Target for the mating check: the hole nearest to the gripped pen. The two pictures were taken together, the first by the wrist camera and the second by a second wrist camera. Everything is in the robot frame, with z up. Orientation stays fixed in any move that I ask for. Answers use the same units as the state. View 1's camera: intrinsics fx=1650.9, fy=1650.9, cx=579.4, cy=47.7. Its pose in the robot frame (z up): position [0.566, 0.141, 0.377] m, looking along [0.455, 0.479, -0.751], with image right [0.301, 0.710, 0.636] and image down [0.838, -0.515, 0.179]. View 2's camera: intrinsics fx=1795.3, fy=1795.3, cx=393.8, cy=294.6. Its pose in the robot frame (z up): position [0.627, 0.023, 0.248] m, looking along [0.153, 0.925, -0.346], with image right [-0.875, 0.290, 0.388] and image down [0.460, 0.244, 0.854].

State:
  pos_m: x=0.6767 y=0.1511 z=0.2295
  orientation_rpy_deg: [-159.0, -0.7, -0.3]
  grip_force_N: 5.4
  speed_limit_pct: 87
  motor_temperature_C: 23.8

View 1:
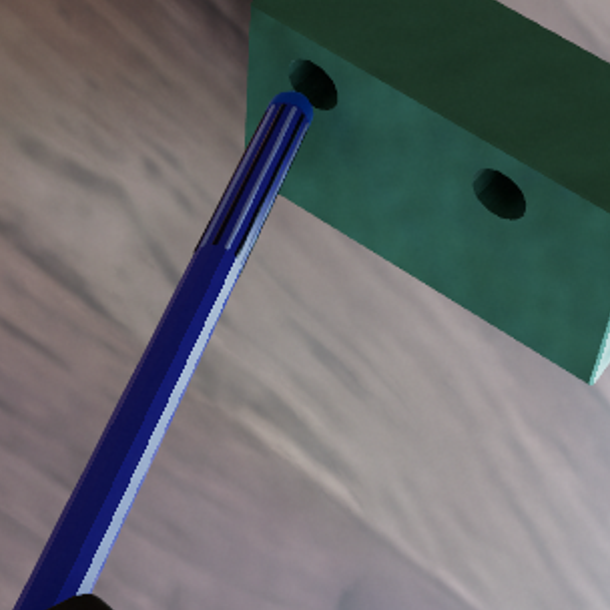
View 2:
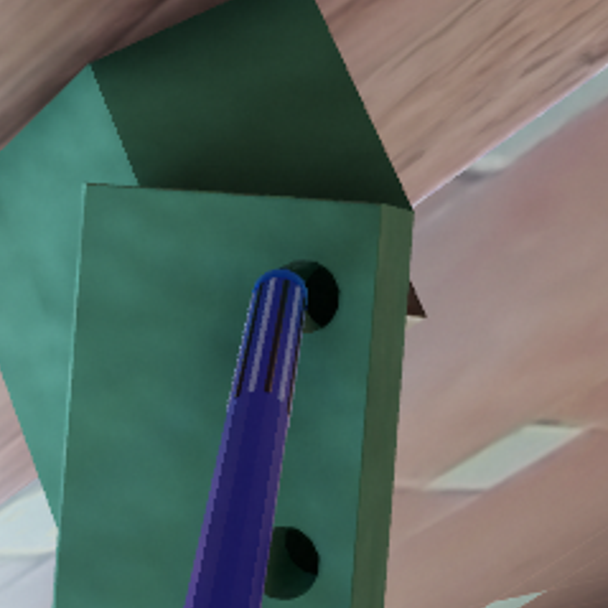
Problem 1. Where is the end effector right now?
x=0.6767 y=0.1511 z=0.2295

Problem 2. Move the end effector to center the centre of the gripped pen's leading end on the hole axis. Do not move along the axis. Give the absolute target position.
x=0.6753 y=0.1516 z=0.2312
